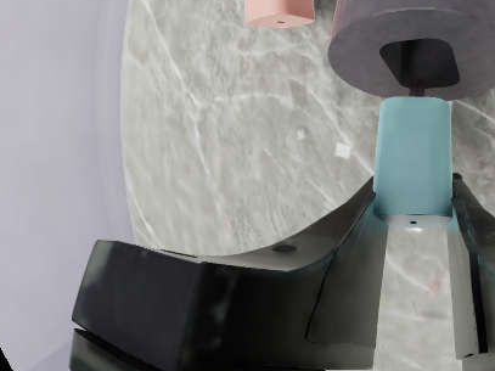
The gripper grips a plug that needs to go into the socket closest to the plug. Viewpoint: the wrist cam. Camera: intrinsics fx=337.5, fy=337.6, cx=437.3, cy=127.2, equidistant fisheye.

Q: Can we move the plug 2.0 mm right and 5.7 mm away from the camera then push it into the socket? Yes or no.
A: No. That move goes the wrong way. Swing the plug's tail end 5° away from the camera, pivoting on its leading end. Twist it 13° counterclockwise, as seen from its tail end. Shift the plug 2.0 mm right and 5.7 mm toward the camera. Then slide it straight in.
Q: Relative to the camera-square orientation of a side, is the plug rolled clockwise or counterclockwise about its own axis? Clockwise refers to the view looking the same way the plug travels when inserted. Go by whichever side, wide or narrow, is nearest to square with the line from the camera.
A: counterclockwise
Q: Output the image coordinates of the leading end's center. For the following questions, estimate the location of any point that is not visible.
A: (417, 86)
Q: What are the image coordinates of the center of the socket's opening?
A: (422, 67)
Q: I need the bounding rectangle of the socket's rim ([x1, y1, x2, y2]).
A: [379, 38, 460, 88]
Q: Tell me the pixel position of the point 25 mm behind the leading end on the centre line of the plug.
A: (415, 139)
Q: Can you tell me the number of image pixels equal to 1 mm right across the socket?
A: 2.3
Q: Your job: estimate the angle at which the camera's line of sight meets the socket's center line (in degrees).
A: 62°
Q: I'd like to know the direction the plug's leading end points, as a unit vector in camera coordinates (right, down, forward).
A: [0.01, -0.92, 0.39]
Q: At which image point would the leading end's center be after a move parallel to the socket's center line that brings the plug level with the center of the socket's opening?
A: (418, 73)
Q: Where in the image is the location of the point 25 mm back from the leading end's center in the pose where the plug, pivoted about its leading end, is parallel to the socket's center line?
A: (416, 141)
